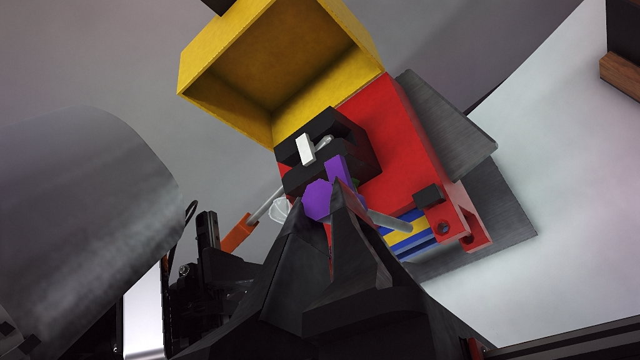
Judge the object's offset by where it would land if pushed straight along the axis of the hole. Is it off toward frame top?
No
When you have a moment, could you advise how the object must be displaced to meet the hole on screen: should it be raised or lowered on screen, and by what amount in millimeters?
Raised, 7.8 mm
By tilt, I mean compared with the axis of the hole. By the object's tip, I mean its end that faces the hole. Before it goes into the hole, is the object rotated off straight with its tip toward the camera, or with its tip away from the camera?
It's rotated with its tip away from the camera.
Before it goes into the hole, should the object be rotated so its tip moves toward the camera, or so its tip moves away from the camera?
It should be rotated so its tip moves toward the camera.
